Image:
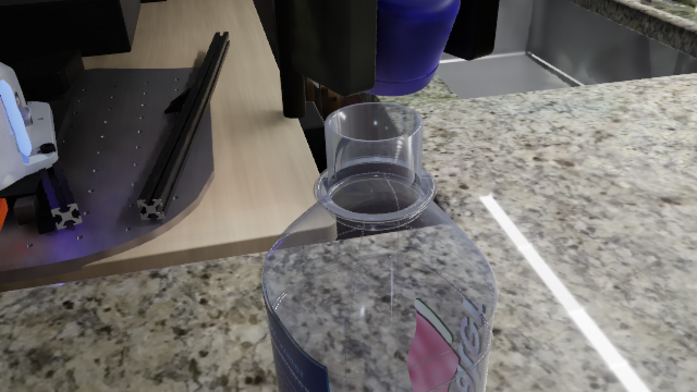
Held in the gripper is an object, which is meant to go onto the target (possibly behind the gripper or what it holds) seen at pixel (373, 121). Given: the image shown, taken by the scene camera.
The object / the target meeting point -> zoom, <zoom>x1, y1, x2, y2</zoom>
<zoom>230, 0, 490, 260</zoom>
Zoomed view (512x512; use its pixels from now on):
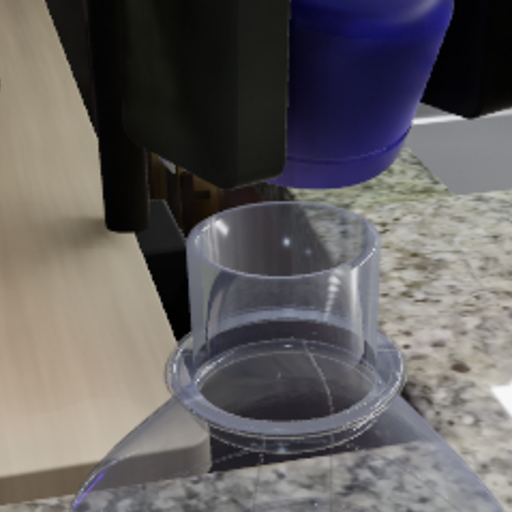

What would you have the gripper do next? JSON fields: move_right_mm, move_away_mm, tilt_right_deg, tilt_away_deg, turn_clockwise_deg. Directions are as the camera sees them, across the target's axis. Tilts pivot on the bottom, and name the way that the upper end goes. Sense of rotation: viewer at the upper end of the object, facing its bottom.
{"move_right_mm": -0.2, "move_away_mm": -0.3, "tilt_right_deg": -14, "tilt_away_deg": 18, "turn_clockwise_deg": 0}
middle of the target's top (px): (282, 238)
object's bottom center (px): (283, 106)
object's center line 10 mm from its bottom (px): (303, 36)
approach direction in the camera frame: [0.03, 0.85, 0.52]
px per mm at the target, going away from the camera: 3.2
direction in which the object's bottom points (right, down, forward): [-0.21, 0.63, 0.74]
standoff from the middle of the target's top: 17 mm
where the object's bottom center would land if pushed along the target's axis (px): (284, 237)
